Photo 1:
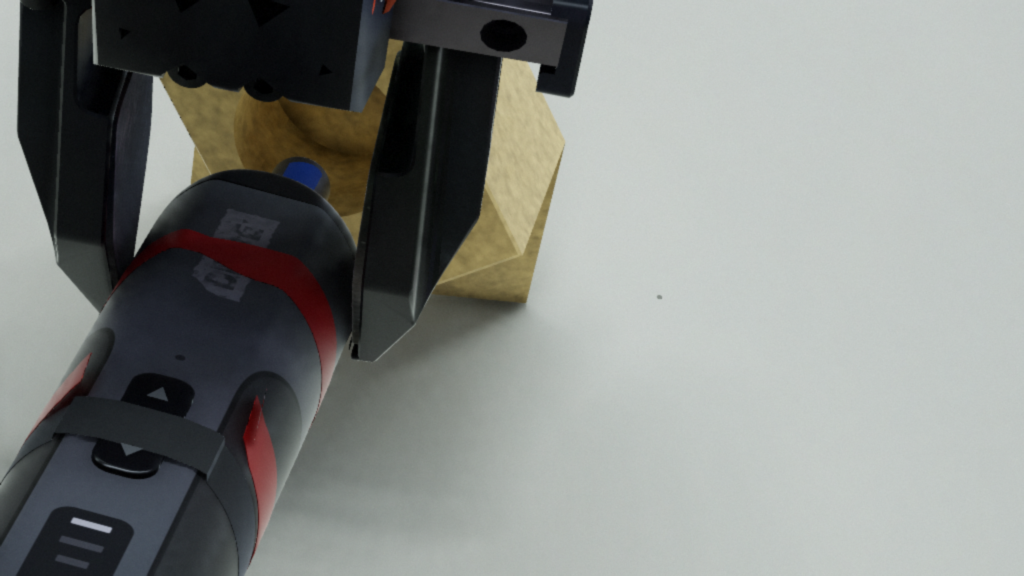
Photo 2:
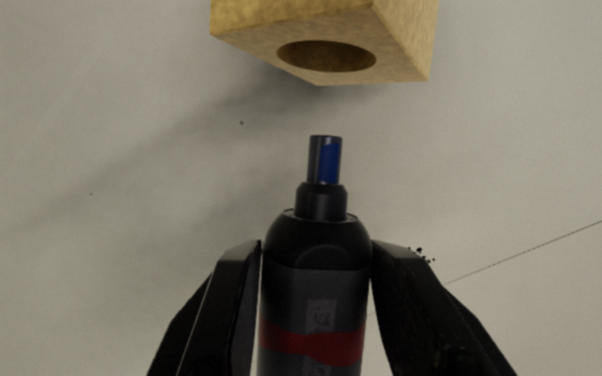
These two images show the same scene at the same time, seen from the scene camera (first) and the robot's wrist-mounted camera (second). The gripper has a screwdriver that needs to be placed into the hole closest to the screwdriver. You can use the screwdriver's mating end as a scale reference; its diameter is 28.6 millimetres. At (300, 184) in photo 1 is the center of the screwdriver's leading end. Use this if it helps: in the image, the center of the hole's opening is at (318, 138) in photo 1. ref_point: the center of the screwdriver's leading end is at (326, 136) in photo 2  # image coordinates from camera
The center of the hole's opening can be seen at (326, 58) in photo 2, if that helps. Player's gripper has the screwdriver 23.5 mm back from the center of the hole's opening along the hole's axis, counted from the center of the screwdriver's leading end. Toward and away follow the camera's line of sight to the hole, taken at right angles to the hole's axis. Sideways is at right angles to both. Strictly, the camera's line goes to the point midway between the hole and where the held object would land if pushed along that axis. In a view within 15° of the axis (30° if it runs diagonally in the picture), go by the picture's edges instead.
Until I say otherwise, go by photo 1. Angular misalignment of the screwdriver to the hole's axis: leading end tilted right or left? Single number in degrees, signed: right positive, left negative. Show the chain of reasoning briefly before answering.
Leading end at (300, 184)
50 mm back along its center line: (228, 323)
If it were straight, that would be at (223, 322)
The difference has a component of 4.9 px right
At about 6.64 px/mm, that's 4.9 / 6.64 = 0.7 mm
Its back end leans asin(0.7 / 50) = 1° that way, so its leading end points left
Final answer: -1
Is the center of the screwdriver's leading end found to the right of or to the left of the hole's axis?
Right
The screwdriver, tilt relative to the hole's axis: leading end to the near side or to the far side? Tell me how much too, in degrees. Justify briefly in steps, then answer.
If it were straight, the screwdriver would be seen about 29° from end-on
It's seen about 28° from end-on
Its back end leans 29 - 28 = 1° to the near side, so its leading end points to the far side
Final answer: Far side, 1°
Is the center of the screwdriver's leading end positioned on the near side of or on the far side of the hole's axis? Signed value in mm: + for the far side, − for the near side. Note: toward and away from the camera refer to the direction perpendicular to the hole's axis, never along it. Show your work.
Photo 1: leading end at (300, 184), hole at (318, 138)
Photo 2: leading end at (326, 136), hole at (326, 58)
Let g be the gap along the axis, d the offset away from photo 1's camera, and s the offset to the right in photo 1
s ≈ 1.1 mm
In photo 1 it looks 8.0 mm out along the axis: 0.46 g + 0.89 d = 8.0
In photo 2 it looks 21.8 mm out along the axis: 0.96 g + 0.26 d + 0.12 s = 21.8
Solving: g = 23.4 mm, d = -3.1 mm
Final answer: -3.1
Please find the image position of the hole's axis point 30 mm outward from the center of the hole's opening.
(277, 212)
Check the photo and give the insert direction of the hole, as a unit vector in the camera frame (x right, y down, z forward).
[0.17, -0.45, 0.88]
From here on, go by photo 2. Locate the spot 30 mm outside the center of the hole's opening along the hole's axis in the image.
(316, 156)
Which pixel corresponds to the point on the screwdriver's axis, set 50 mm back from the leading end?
(313, 290)
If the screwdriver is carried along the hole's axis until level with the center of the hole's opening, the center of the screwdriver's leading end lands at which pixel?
(334, 56)
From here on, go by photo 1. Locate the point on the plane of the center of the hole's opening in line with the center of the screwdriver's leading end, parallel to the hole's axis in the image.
(332, 127)
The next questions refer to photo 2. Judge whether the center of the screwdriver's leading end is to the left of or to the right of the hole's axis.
Right
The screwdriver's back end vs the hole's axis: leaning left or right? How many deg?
Right, 1°
